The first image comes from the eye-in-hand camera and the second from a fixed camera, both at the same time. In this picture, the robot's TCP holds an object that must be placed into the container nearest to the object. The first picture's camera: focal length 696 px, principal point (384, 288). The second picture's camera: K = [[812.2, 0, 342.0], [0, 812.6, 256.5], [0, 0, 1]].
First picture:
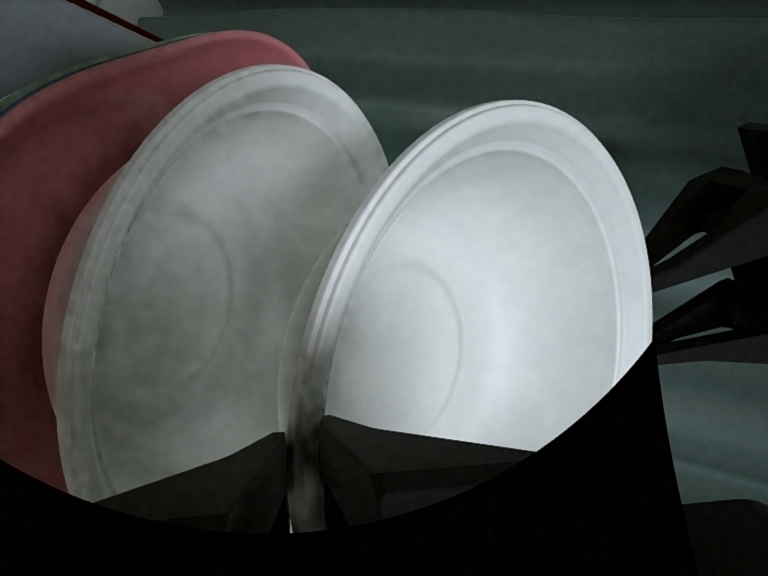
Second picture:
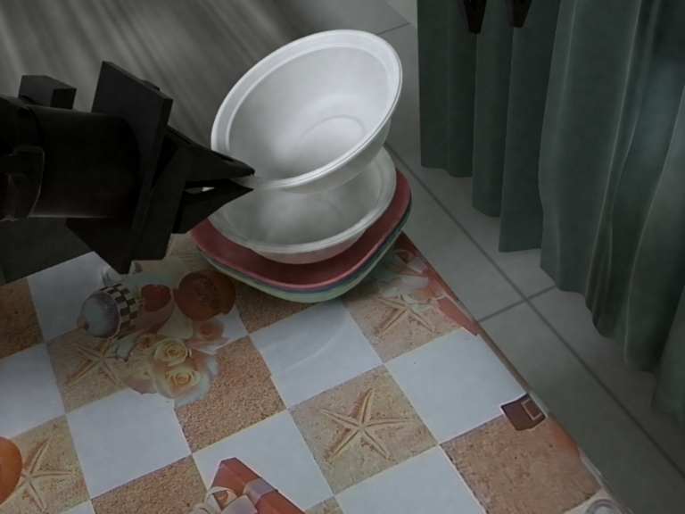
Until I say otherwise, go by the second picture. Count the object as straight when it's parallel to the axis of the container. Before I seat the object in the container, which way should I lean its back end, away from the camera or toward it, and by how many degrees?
Away from the camera, by 4.7 degrees.
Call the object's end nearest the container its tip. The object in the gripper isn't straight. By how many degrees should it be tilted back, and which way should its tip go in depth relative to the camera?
4.7°, tip toward the camera
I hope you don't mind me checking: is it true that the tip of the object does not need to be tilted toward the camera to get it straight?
No
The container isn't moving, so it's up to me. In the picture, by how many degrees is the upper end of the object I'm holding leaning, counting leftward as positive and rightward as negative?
18.0°
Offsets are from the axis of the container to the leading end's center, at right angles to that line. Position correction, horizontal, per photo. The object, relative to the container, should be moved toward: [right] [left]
Left
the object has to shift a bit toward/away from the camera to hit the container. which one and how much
toward, 5.2 mm
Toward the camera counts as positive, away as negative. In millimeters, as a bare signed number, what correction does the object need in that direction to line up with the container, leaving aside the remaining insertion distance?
5.2
